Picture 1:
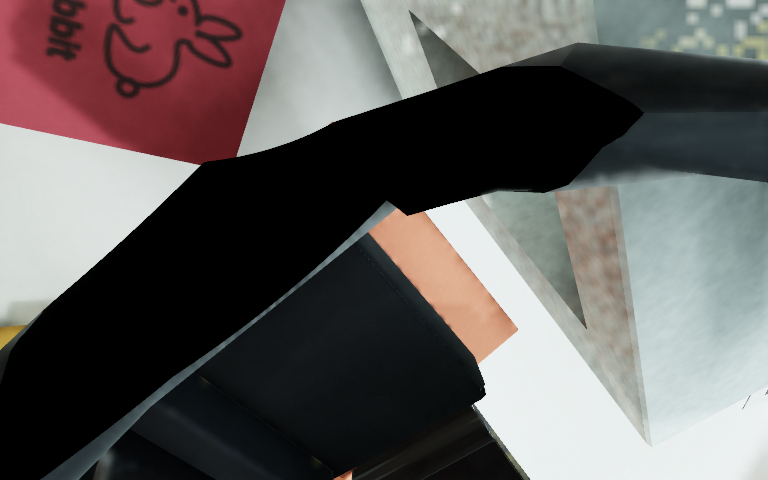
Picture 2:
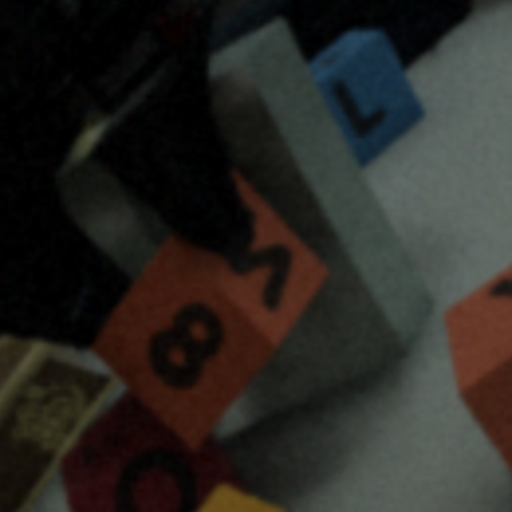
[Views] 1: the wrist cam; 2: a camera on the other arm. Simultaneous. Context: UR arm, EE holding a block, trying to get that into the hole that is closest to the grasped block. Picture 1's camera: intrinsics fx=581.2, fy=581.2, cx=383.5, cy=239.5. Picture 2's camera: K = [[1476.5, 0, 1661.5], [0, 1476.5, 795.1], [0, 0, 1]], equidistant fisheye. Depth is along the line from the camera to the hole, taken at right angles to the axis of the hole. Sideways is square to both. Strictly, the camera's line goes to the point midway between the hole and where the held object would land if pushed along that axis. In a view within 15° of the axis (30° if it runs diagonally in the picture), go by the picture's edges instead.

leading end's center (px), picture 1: (417, 215)
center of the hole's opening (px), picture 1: (496, 167)
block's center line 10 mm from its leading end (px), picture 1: (385, 243)
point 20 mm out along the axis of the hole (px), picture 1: (404, 217)
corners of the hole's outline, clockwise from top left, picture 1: (407, 8), (538, 126), (587, 330), (474, 188)
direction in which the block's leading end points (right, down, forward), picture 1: [0.76, -0.65, -0.01]
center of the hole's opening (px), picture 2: (202, 218)
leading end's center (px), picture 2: (239, 272)
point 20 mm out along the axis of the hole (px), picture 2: (176, 256)
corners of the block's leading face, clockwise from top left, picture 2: (234, 167), (331, 272), (247, 370), (152, 273)
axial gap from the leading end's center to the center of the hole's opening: 16 mm
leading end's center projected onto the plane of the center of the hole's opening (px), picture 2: (259, 241)
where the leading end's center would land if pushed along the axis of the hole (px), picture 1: (479, 181)

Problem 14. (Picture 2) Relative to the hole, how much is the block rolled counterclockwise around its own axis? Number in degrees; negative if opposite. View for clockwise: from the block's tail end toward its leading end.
19

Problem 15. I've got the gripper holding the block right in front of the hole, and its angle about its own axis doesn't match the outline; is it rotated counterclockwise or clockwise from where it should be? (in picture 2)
It's rotated 19° counterclockwise from where it should be.

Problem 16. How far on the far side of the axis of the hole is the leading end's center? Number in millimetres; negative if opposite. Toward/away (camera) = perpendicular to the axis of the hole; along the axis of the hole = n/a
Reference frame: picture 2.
-9

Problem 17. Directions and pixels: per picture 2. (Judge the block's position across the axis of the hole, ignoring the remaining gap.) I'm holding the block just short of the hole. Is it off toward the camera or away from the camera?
It's off toward the camera.

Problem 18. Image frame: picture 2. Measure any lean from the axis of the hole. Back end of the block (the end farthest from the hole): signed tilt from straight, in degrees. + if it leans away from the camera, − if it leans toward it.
-11°

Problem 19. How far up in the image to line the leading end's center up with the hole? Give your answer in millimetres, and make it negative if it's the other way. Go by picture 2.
22

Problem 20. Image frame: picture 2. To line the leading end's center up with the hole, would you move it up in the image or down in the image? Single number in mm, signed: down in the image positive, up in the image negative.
-22

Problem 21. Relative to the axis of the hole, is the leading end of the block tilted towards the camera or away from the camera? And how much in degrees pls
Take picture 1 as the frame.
0 deg
